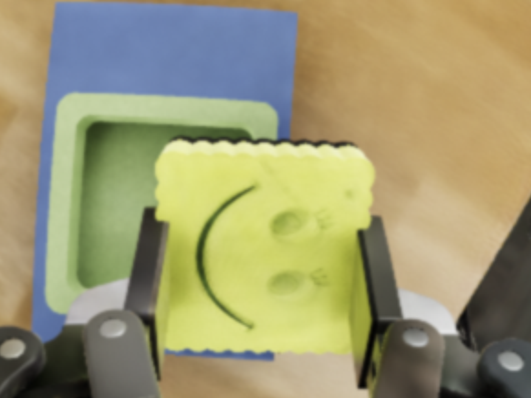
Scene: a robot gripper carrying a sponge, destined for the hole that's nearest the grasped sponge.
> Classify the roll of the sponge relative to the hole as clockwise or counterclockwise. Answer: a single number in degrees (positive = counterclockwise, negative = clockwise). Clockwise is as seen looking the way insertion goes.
2
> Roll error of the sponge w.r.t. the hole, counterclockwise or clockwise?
Counterclockwise
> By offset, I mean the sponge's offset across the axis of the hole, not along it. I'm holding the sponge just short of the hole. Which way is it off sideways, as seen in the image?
Right.
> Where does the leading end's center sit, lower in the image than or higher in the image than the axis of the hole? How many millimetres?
7 mm lower
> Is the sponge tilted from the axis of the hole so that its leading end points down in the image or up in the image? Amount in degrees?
17° up
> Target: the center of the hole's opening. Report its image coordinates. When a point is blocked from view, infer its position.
(158, 208)
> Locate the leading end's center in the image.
(260, 231)
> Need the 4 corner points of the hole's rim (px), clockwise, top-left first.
(76, 114), (255, 123), (243, 304), (65, 292)
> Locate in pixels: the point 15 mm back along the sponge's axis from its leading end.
(261, 250)
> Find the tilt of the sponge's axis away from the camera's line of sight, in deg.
18
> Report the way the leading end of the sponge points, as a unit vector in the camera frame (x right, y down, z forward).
[-0.03, -0.37, 0.93]
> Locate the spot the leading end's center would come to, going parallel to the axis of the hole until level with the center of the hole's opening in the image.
(259, 230)
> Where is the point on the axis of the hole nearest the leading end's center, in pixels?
(153, 207)
